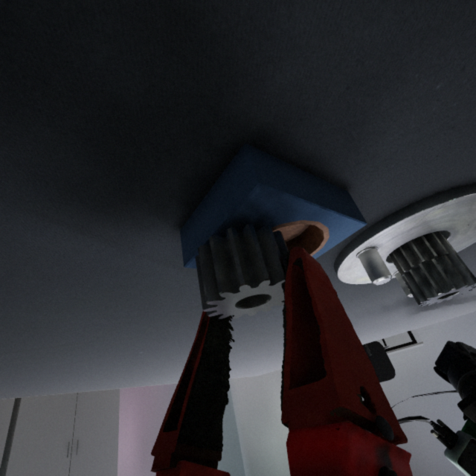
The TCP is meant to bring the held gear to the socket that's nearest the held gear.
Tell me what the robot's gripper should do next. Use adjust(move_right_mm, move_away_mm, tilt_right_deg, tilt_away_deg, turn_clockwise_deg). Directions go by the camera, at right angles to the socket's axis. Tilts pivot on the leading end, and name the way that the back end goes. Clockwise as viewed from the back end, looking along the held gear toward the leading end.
adjust(21.1, 18.3, 0, -1, 0)
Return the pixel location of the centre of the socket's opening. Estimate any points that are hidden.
(284, 248)
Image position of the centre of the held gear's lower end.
(240, 250)
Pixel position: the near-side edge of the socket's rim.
(281, 227)
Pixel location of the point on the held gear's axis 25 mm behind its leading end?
(253, 301)
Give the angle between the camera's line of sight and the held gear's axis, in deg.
61.2°
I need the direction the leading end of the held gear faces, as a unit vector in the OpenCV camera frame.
[-0.21, -0.82, 0.53]
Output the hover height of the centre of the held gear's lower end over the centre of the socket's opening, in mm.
4 mm
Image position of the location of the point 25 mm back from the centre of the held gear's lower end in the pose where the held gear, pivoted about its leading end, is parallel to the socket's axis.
(253, 301)
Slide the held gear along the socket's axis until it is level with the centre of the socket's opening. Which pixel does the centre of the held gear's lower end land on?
(238, 244)
